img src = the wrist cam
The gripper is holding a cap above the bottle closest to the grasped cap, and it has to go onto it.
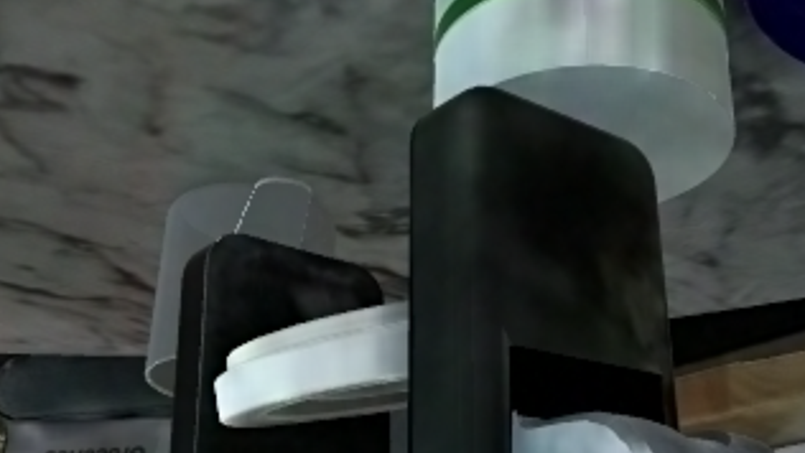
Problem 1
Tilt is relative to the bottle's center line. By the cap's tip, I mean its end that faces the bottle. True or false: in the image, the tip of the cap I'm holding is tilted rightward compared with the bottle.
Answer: False
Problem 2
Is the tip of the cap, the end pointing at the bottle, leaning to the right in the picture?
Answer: No
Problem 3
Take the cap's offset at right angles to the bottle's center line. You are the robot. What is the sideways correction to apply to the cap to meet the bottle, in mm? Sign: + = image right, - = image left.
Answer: +17.2 mm
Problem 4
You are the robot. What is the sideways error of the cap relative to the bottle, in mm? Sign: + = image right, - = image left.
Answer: -17.2 mm
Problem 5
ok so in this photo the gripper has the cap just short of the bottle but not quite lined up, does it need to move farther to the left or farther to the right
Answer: farther to the right
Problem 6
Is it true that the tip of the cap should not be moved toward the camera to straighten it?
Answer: Yes
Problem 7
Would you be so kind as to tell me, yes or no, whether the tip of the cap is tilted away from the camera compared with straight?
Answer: No
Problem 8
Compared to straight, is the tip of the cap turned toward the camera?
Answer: Yes
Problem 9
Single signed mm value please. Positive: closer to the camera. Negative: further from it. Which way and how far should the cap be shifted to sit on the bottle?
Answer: -1.0
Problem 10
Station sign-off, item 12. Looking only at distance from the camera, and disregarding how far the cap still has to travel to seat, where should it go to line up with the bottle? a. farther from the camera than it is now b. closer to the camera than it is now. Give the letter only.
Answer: a
